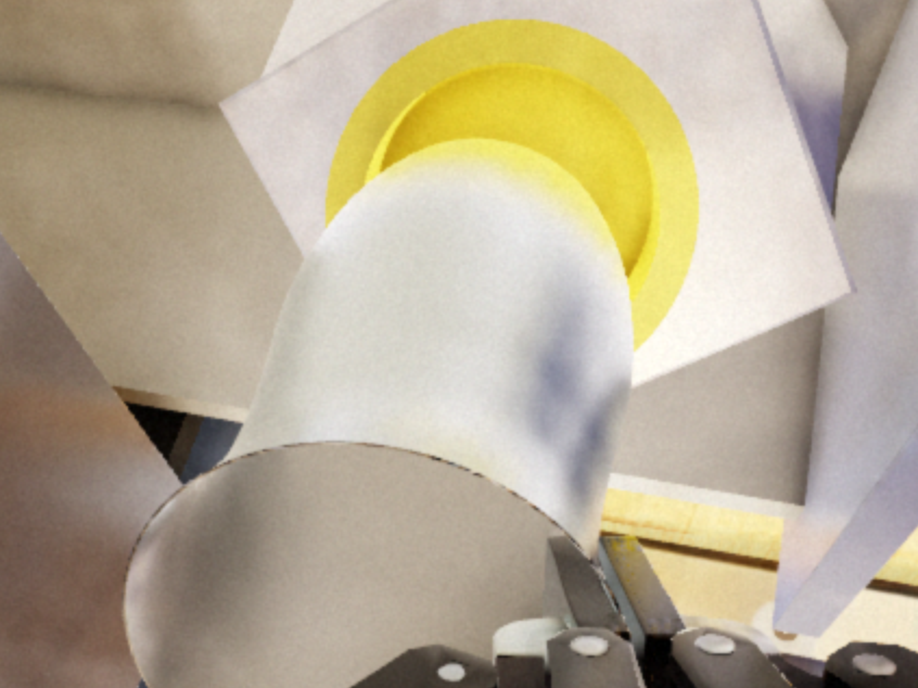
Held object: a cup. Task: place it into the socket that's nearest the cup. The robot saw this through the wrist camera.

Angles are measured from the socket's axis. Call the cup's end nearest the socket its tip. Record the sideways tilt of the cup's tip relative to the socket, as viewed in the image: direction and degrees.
Right, 2°
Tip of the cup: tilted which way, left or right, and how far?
2° to the right
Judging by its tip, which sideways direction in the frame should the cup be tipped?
Left
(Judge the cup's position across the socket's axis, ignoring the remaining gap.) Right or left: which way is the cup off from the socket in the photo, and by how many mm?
Left, 7.9 mm
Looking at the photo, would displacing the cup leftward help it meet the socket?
No
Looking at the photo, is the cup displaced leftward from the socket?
Yes
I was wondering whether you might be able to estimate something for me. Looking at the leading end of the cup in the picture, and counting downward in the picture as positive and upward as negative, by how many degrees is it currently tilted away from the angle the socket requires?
-7°
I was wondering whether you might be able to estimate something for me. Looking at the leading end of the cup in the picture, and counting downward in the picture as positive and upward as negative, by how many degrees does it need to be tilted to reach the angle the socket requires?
+7°
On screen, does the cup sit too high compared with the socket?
No
